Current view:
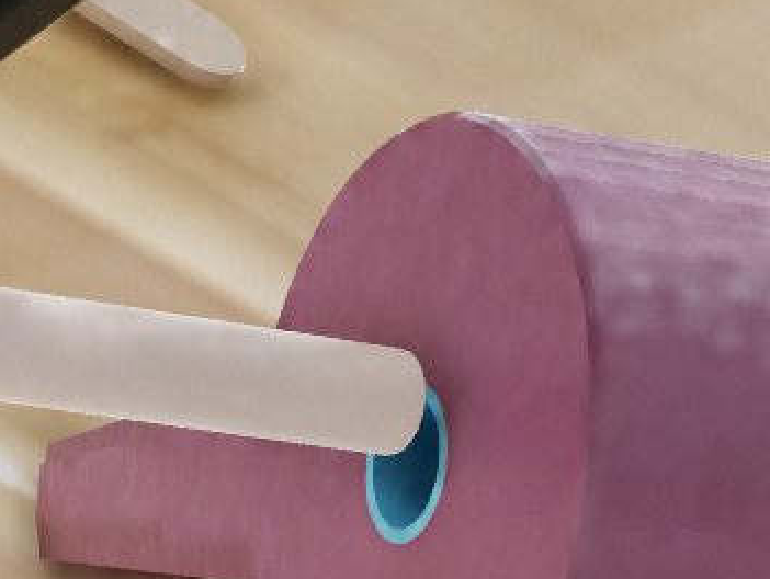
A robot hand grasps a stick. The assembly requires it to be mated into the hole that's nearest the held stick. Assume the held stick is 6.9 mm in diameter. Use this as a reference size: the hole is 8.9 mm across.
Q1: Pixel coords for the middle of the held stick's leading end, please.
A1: (399, 402)
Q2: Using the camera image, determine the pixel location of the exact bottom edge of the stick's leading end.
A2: (392, 456)
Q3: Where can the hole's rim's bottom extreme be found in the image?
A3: (397, 529)
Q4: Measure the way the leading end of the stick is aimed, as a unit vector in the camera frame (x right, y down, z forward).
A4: [0.89, 0.11, 0.44]
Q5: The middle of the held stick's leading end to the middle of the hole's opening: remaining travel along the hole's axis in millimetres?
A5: 3 mm
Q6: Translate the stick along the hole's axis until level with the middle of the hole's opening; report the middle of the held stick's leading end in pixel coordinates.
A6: (438, 407)
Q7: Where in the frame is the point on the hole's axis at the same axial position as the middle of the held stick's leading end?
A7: (367, 457)
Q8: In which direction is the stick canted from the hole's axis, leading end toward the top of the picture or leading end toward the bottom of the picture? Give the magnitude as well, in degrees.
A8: Down, 1 degree
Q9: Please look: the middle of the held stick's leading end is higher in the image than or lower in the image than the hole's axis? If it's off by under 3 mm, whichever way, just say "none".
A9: Higher
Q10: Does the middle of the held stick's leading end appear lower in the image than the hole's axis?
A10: No
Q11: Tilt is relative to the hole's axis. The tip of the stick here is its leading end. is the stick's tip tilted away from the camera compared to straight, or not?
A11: yes
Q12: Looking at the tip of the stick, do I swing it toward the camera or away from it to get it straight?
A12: Toward
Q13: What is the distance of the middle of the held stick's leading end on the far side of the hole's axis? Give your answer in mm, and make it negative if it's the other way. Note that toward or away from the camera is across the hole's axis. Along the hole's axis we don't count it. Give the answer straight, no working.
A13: -3
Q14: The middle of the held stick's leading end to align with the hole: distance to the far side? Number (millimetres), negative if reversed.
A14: +3
